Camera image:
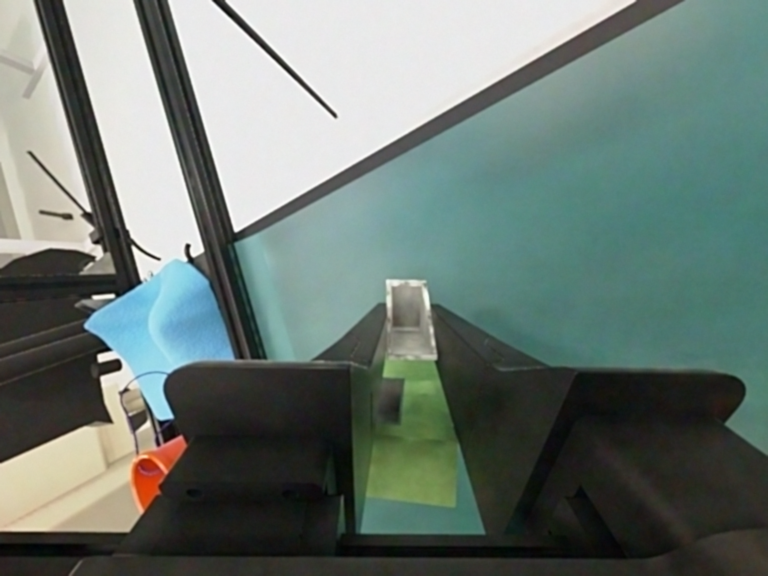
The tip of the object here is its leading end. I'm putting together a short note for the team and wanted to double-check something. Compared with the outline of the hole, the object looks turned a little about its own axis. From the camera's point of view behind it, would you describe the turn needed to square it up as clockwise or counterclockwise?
Clockwise

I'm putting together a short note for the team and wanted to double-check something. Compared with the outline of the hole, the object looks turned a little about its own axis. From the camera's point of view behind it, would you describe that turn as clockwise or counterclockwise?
Counterclockwise

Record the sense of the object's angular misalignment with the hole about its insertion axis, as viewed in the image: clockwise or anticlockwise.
anticlockwise

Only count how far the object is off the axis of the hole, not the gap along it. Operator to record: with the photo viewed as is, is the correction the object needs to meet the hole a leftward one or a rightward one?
Leftward

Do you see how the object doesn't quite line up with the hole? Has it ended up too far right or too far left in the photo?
It's ended up too far right.

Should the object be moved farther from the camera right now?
No

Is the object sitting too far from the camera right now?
Yes

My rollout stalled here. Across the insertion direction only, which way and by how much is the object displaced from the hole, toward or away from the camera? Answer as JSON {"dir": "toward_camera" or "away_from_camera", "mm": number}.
{"dir": "away_from_camera", "mm": 5.3}
